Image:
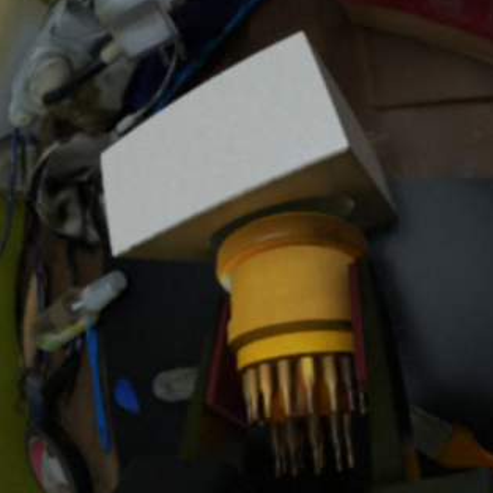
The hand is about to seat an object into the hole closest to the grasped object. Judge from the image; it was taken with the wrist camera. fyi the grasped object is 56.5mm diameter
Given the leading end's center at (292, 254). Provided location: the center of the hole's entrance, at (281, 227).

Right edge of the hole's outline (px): (353, 207)
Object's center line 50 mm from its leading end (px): (305, 386)
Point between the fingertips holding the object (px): (300, 300)
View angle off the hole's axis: 76 degrees
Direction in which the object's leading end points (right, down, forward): [-0.10, -0.87, 0.48]
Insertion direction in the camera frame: [-0.27, -0.95, 0.13]
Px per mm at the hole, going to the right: 2.6
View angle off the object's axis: 59 degrees
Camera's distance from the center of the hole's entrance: 14.1 cm
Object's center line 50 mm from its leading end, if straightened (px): (328, 381)
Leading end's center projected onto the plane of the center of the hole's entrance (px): (284, 225)
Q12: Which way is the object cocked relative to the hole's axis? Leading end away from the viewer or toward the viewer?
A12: Away
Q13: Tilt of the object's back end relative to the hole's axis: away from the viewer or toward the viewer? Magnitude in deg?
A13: Toward, 21 degrees
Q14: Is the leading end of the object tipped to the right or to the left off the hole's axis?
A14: Right
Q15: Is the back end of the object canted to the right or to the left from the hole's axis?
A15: Left
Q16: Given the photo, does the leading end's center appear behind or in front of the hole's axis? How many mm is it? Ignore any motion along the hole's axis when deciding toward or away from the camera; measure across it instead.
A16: Can't tell exactly from this view: somewhere between 9.0 mm in front and 2.0 mm behind. A closer look or another angle would help.
